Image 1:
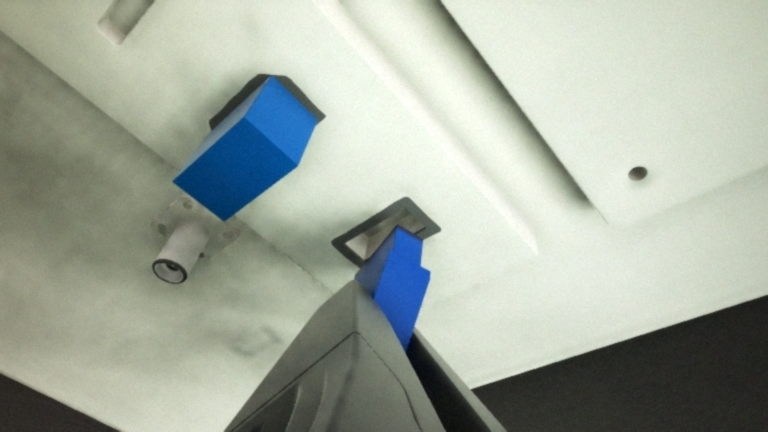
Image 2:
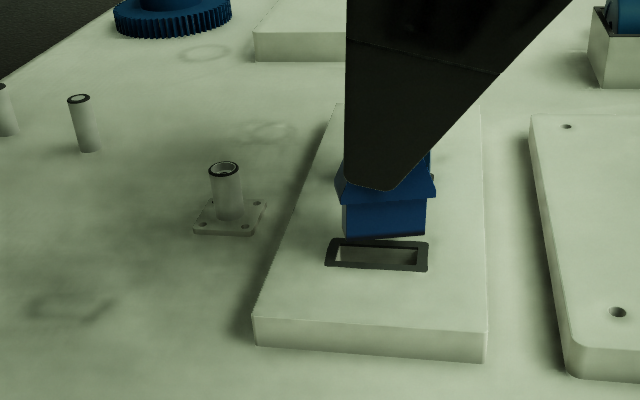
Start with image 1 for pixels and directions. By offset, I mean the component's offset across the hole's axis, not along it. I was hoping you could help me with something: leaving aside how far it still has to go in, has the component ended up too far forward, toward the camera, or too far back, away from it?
forward
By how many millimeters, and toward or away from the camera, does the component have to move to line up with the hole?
1 mm away from the camera.
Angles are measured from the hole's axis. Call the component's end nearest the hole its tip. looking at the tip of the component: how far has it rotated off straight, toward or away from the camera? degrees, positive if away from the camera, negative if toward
+3.7°
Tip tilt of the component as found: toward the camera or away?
As found, the tip is tilted 3.7° away from the camera.
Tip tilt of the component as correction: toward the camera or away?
As correction, the tip should be tilted 3.7° toward the camera.
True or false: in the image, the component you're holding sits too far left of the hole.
False
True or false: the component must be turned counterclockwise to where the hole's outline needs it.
False
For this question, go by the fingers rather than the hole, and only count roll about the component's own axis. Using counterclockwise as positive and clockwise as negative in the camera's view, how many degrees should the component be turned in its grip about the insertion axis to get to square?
-13.4°
